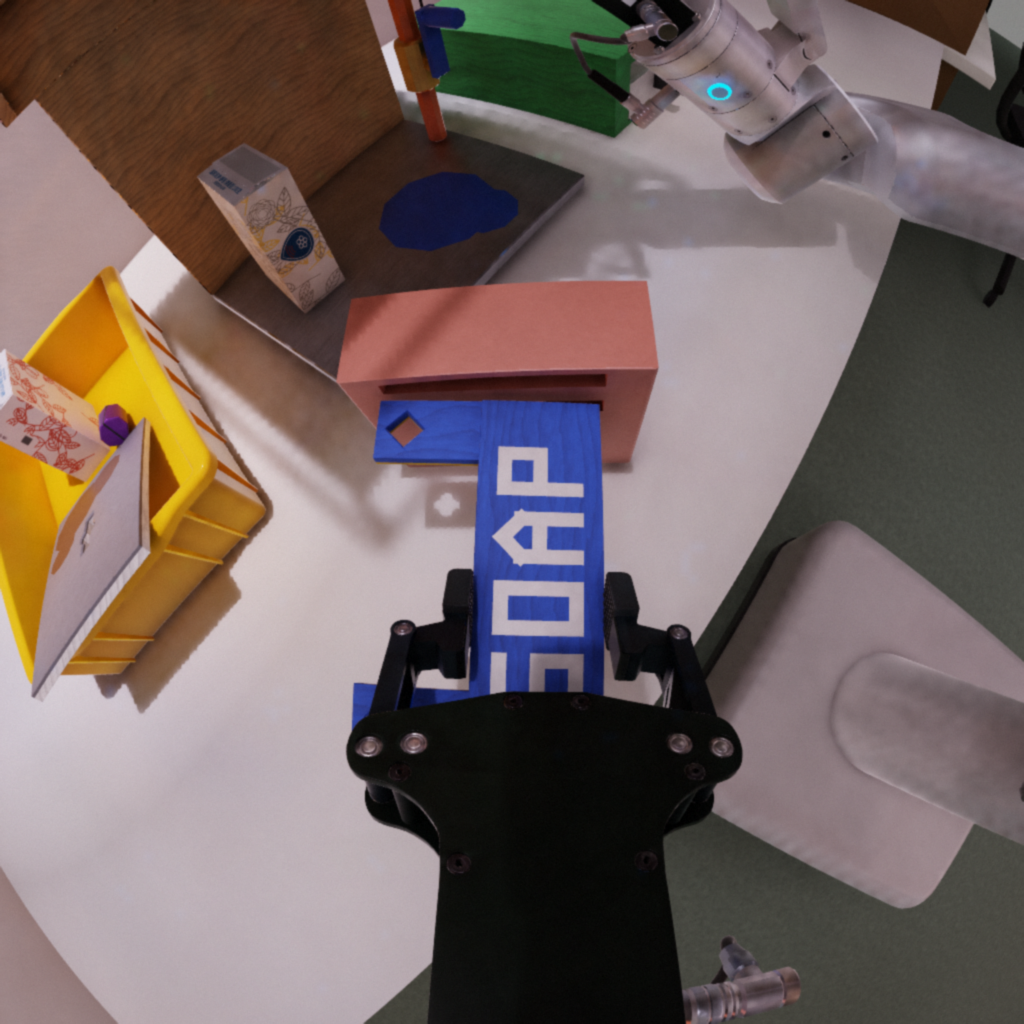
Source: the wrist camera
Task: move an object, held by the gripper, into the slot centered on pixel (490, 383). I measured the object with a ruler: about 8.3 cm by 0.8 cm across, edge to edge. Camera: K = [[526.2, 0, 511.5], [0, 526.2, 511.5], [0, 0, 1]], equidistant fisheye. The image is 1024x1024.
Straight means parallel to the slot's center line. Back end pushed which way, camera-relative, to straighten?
Away from the camera.

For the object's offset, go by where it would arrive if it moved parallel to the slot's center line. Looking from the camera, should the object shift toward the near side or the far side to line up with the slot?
Near side

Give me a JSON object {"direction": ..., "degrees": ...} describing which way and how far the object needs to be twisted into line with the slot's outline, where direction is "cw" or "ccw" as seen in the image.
{"direction": "ccw", "degrees": 6}

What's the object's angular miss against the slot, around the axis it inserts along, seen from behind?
6 degrees clockwise

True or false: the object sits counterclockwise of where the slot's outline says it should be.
False.
